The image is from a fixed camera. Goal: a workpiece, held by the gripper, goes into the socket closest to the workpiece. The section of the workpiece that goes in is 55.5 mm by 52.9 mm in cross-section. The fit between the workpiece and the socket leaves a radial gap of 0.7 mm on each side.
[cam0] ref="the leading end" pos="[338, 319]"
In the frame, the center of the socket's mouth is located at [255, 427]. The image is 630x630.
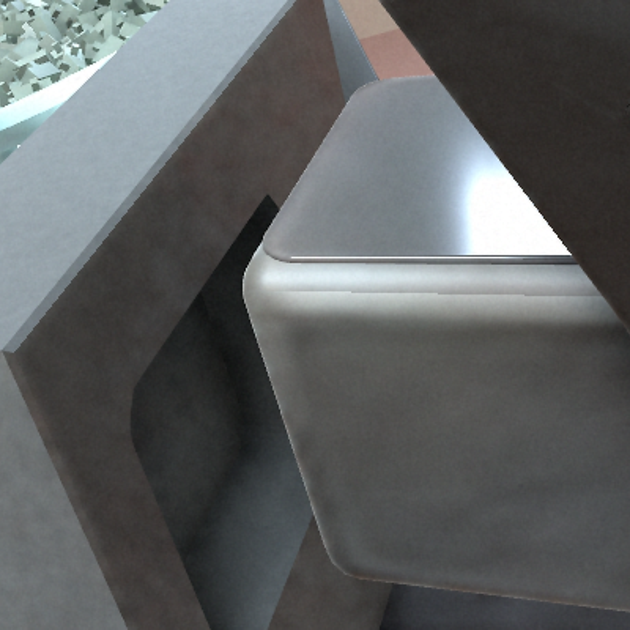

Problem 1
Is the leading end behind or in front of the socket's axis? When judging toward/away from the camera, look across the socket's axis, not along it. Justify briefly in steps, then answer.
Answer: Leading end at [338, 319], socket at [255, 427]
Gap along the axis ≈ 13.9 mm
Pushed straight in, it lands at [246, 320]
Its miss has a component of 10.5 px toward the viewer
Scale that way ≈ 2.77 px/mm
Offset = 10.5 / 2.77 = 3.8 mm
So: in front

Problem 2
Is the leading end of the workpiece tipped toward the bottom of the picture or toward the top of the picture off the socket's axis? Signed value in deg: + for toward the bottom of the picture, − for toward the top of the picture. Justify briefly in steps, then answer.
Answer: Leading end at [338, 319]
30 mm back along its center line: [565, 316]
If it were straight, that would be at [565, 318]
The difference has a component of 1.7 px toward the top of the picture
At about 7.92 px/mm, that's 1.7 / 7.92 = 0.2 mm
Its tail end leans asin(0.2 / 30) = 0° that way
So: 0

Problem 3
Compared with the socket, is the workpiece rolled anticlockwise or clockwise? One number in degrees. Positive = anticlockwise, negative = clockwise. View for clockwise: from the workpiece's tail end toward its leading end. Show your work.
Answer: Across its leading end, its midline runs from [297, 162] to [372, 452]
Matched to the socket, that would run from [298, 161] to [372, 453]
So it's rolled about 1° anticlockwise
So: 1
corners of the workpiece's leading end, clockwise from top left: [350, 73], [410, 345], [325, 588], [227, 280]
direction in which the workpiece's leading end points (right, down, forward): [-0.89, 0.01, 0.46]
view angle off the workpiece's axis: 71 degrees
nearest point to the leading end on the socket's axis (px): [346, 431]
